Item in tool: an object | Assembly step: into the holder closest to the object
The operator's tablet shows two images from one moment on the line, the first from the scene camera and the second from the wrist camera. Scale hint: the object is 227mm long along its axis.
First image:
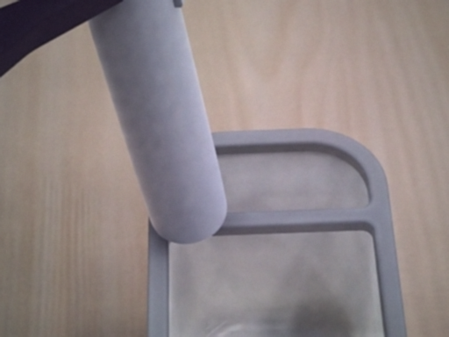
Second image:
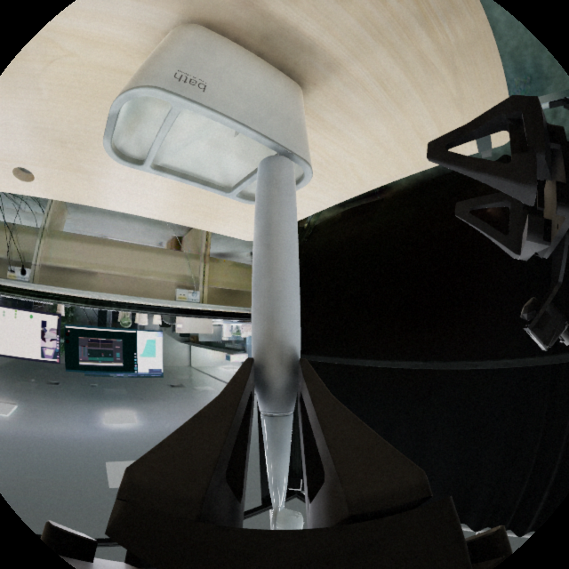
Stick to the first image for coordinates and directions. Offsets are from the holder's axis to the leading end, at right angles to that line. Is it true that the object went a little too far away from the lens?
No

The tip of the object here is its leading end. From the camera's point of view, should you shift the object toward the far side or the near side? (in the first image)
The far side

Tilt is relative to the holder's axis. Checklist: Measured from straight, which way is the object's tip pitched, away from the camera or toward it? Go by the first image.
The tip is pitched 5° away from the camera.

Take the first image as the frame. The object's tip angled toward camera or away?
away

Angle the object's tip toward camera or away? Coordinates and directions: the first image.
toward

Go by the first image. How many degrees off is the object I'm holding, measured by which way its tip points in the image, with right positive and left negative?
6°

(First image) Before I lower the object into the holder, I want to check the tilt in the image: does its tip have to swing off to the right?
No

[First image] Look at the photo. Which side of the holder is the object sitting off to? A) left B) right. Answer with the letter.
A
